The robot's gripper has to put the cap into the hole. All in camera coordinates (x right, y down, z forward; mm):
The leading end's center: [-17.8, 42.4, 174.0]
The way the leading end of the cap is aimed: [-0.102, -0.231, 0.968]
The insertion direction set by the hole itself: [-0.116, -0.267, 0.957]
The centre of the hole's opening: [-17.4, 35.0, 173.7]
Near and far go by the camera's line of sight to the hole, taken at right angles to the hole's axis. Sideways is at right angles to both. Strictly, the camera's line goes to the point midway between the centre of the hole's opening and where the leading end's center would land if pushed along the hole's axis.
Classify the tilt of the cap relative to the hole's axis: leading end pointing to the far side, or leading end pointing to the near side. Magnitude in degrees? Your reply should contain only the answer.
2.1° to the far side
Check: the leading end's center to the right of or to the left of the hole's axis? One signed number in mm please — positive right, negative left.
-0.6
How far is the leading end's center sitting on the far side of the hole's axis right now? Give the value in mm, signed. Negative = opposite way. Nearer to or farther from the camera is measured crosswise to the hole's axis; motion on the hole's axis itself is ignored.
7.2
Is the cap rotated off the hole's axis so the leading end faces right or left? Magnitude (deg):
0.7° right
